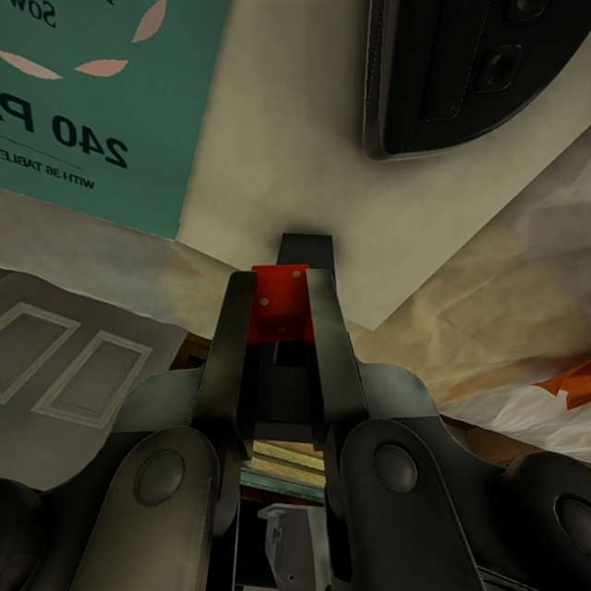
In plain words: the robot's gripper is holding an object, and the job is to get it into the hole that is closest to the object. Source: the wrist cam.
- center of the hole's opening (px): [299, 345]
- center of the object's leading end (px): [281, 317]
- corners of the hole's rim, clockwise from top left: [278, 325], [323, 328], [324, 368], [272, 364]
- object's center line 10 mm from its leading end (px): [281, 300]
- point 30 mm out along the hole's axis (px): [303, 282]
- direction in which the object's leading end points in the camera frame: [-0.03, 0.55, 0.83]
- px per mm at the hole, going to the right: 2.7
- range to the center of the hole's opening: 9.3 cm
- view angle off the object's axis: 29 degrees
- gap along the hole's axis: 18.9 mm
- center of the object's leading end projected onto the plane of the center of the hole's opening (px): [282, 353]
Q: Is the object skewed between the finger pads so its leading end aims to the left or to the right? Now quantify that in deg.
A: 0 degrees
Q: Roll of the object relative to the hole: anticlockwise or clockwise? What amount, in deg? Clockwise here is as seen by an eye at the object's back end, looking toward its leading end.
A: 7 degrees anticlockwise
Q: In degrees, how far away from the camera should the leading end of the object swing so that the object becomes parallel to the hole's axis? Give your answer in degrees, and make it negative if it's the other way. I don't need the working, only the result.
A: -14
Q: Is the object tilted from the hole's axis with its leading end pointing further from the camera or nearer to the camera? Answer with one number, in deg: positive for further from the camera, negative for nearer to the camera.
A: +14
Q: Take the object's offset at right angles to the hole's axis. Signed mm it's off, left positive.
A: 6.2 mm
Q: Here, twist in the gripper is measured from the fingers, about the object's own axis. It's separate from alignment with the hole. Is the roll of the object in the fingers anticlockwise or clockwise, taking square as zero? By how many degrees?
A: 1 degree anticlockwise
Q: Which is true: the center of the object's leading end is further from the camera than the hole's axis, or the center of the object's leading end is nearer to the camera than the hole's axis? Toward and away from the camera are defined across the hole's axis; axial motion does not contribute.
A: nearer
